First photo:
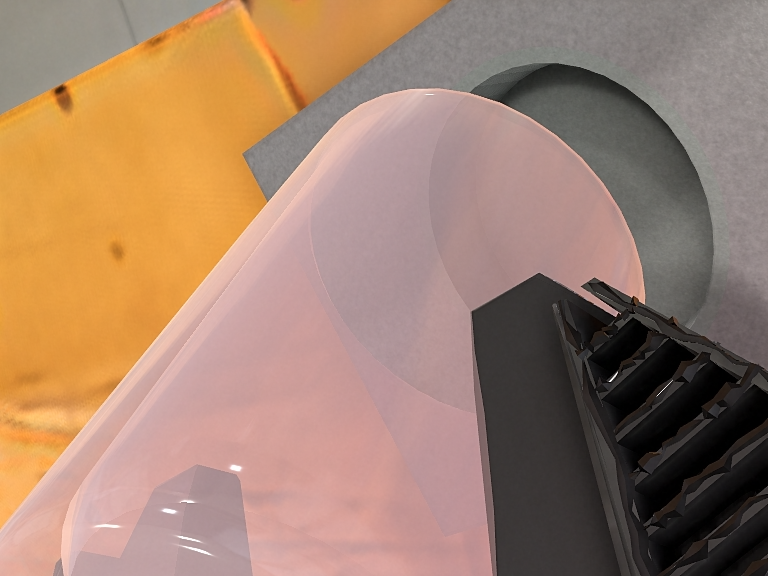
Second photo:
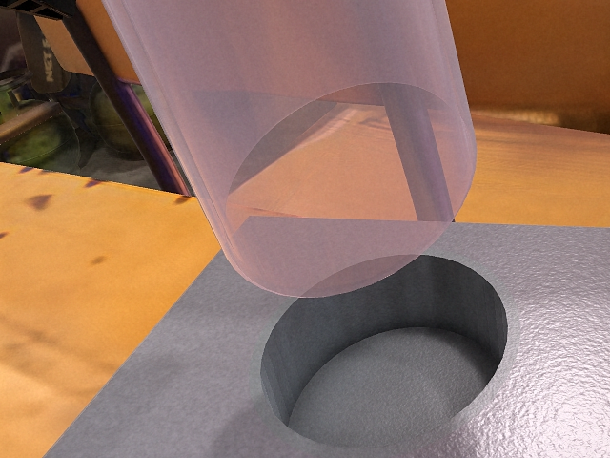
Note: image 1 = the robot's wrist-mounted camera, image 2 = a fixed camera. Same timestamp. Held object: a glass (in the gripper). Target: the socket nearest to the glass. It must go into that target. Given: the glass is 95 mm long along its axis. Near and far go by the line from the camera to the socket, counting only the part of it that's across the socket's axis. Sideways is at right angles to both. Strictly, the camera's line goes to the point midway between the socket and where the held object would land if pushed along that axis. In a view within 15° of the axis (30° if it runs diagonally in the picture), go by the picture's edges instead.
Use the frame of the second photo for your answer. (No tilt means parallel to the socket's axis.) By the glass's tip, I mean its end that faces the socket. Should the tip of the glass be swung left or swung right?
It should be swung left.
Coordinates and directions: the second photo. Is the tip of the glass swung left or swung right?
It's swung right.
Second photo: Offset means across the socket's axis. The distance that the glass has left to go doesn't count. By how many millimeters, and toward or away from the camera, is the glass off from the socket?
2.9 mm away from the camera.
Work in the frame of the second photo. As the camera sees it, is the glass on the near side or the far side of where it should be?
the far side
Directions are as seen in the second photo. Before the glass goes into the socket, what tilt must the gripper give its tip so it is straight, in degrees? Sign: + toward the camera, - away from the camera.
+16°
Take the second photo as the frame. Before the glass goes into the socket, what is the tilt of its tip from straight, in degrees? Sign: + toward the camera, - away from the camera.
-16°
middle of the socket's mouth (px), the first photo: [560, 225]
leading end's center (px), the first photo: [465, 268]
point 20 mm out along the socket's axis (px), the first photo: [528, 245]
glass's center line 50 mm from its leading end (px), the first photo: [380, 450]
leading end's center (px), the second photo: [344, 177]
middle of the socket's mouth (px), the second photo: [381, 335]
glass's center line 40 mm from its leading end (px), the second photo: [291, 18]
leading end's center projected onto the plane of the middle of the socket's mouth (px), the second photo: [376, 328]
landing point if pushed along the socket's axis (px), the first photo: [547, 221]
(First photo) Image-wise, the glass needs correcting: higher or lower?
Lower
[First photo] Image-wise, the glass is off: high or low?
High
